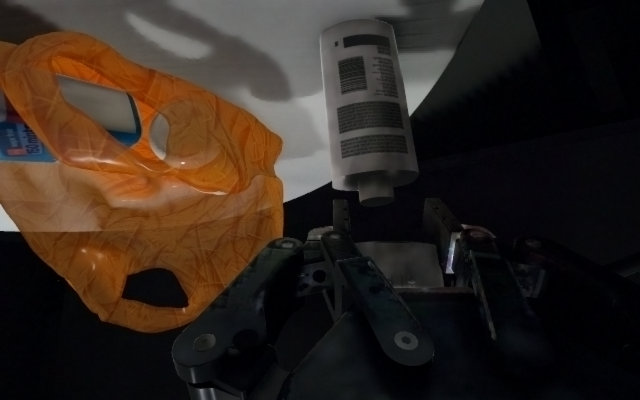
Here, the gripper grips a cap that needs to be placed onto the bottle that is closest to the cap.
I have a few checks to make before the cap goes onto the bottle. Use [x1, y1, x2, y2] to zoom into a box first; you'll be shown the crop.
[340, 150, 480, 290]
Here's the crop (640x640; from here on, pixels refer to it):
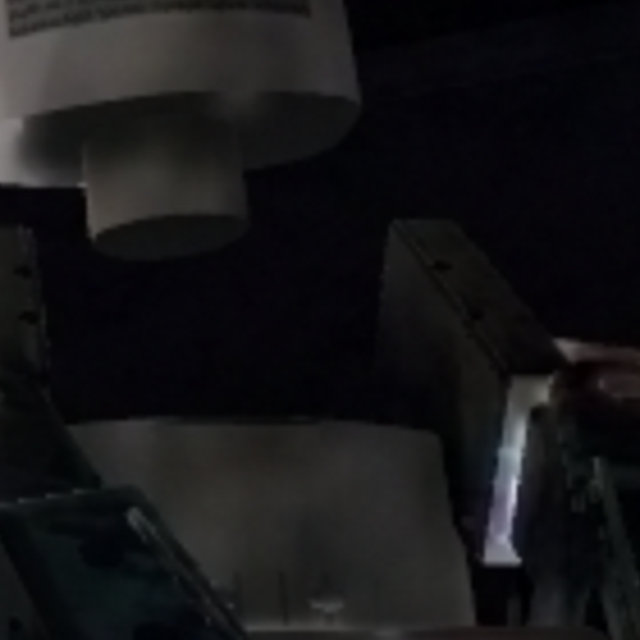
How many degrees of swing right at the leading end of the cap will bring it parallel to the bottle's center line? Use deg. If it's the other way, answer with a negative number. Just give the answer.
-3
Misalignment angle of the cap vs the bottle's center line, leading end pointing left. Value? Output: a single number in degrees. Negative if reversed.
-3
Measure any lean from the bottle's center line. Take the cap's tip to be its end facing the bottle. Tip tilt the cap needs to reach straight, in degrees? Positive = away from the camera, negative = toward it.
-9°
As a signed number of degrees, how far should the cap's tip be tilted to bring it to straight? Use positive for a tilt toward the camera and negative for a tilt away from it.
+9°
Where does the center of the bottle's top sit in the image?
(170, 237)
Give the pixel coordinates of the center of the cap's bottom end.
(223, 456)
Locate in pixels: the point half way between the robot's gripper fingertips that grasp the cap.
(201, 296)
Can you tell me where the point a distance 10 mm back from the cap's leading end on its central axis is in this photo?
(230, 547)
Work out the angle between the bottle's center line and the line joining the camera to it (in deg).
74 degrees
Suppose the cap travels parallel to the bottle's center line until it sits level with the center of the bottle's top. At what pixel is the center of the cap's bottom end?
(193, 234)
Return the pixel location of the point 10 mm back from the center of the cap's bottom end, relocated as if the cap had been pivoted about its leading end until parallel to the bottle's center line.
(236, 549)
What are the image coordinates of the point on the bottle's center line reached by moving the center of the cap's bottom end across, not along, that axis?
(199, 458)
